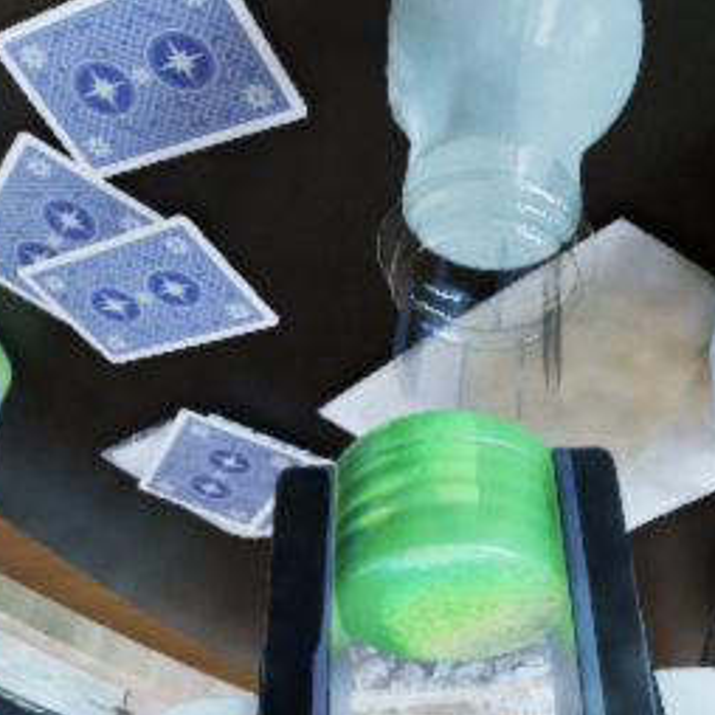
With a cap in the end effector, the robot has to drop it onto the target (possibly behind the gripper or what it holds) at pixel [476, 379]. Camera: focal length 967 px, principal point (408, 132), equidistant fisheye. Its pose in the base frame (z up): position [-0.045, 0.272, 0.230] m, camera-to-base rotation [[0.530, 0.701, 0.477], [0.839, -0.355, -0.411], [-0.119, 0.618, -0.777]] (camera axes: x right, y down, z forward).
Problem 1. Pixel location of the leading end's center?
(446, 481)

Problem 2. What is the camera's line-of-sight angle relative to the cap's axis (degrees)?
53°

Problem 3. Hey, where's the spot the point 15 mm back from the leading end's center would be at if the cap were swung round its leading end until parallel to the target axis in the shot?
(432, 598)

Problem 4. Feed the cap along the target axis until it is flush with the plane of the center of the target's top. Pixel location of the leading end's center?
(455, 399)

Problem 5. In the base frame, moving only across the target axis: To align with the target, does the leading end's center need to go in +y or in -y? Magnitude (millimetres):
+y, 4 mm

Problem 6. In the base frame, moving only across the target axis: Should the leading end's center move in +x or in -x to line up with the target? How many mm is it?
-x, 2 mm

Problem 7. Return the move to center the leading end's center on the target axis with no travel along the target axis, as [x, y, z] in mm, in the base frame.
[-2.5, 4.3, 0.0]

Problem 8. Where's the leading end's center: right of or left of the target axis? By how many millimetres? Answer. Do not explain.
left, 2 mm

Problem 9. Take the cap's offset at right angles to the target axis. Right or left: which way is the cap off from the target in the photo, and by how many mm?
Left, 2 mm

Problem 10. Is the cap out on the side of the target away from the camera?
Yes

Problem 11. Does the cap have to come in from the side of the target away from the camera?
Yes

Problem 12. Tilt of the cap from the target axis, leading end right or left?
left

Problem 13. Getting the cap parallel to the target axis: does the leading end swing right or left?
right

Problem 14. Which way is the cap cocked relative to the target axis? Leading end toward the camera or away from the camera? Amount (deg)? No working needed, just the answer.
away, 7°

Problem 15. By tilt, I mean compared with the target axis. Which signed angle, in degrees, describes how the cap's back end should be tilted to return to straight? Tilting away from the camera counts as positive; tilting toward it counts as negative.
+7°

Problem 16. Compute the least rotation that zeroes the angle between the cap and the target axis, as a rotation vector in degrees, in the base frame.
[9, 2, 0]
